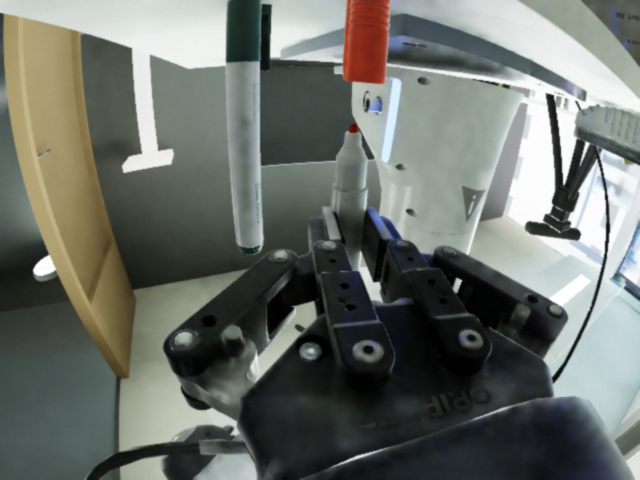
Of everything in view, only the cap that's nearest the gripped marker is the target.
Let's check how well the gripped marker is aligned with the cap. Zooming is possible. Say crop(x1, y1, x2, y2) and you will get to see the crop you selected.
crop(300, 60, 420, 180)
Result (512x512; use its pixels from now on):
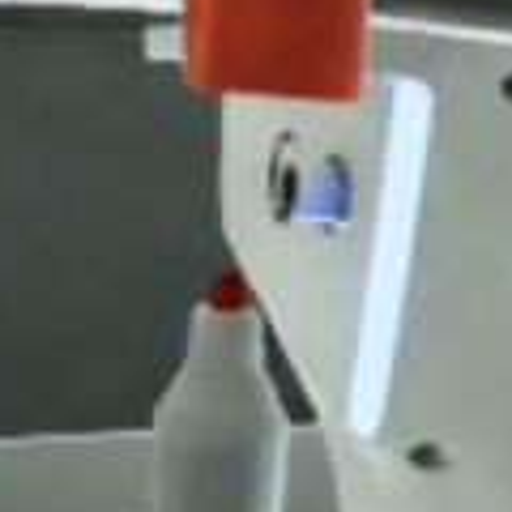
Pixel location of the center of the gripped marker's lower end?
(229, 272)
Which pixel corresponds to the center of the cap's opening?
(277, 95)
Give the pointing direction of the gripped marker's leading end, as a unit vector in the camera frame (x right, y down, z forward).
[0.02, -0.85, -0.53]
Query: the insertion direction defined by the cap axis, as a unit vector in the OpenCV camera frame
[0.03, -0.86, -0.51]
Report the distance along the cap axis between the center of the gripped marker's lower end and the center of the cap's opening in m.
0.0192 m
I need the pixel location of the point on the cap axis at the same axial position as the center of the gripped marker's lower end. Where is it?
(265, 279)
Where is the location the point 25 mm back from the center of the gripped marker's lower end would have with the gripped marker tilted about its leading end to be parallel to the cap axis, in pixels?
(214, 496)
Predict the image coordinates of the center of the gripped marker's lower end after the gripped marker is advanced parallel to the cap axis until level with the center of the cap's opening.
(240, 92)
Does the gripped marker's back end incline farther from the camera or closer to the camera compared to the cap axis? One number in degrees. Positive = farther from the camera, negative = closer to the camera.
+1.6
